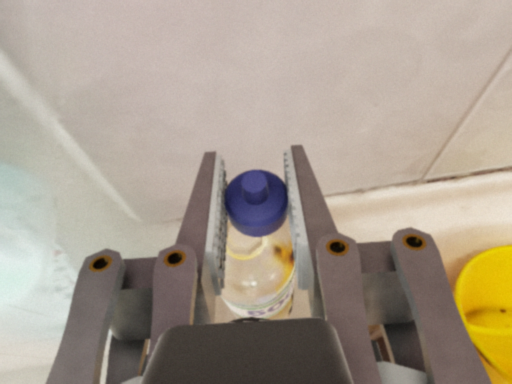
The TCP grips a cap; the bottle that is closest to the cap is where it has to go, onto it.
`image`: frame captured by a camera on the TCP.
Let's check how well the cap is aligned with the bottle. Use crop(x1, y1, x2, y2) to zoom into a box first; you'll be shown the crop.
crop(200, 160, 330, 290)
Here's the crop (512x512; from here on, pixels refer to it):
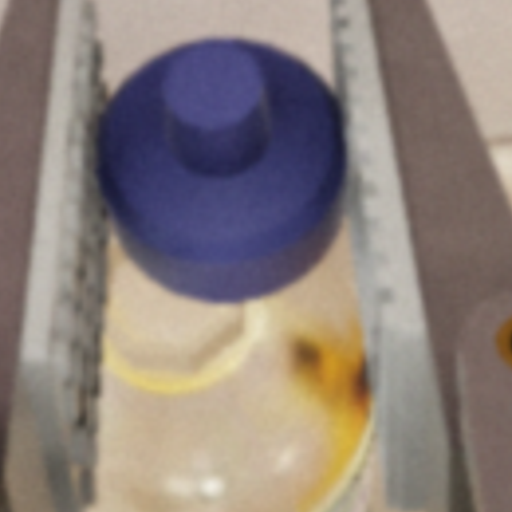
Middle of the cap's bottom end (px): (227, 190)
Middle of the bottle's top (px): (167, 281)
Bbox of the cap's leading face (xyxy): [107, 85, 347, 303]
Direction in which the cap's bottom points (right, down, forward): [0.06, 0.47, 0.88]
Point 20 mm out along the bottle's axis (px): (148, 216)
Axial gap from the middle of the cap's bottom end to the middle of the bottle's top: 0.0288 m
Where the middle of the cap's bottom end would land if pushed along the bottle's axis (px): (242, 287)

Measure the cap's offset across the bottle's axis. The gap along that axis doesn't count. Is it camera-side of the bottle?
Yes.

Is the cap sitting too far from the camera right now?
No
